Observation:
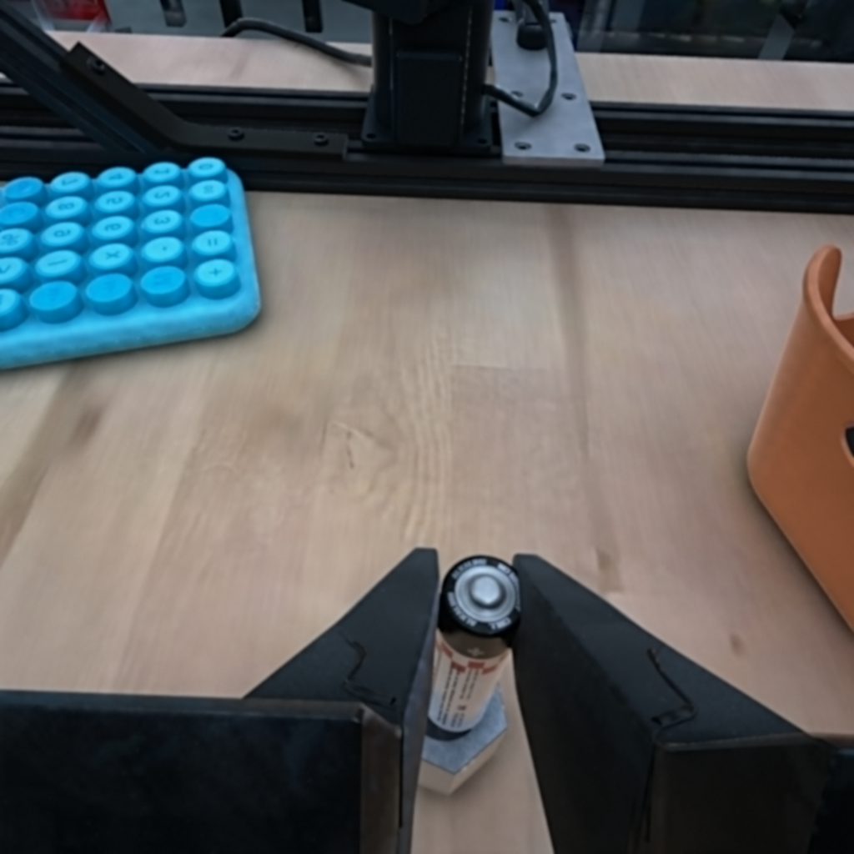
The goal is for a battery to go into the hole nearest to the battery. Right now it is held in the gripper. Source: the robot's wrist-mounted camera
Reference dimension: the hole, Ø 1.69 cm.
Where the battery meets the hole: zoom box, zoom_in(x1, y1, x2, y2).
zoom_in(340, 530, 570, 760)
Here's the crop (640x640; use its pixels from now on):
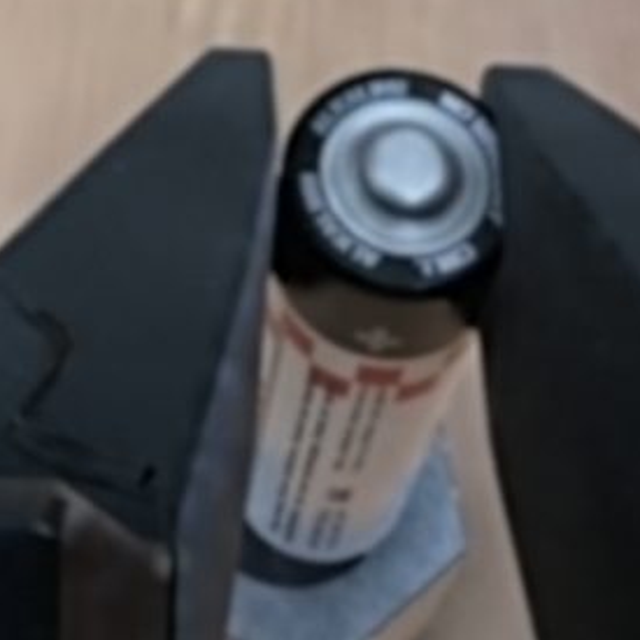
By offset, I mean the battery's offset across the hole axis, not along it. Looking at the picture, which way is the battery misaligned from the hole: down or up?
Down
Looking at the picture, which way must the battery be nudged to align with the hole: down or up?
Up
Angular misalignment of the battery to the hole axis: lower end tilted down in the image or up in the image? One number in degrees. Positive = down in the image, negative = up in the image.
4
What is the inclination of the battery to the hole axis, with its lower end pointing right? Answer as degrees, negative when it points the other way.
-2
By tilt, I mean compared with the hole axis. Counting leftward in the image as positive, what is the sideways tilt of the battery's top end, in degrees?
-2°
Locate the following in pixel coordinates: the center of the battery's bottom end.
(319, 465)
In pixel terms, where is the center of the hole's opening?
(291, 473)
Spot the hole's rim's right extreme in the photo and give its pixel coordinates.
(396, 473)
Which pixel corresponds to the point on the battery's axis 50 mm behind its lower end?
(407, 165)
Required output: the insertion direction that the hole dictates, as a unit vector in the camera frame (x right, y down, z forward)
[-0.03, 0.61, 0.79]
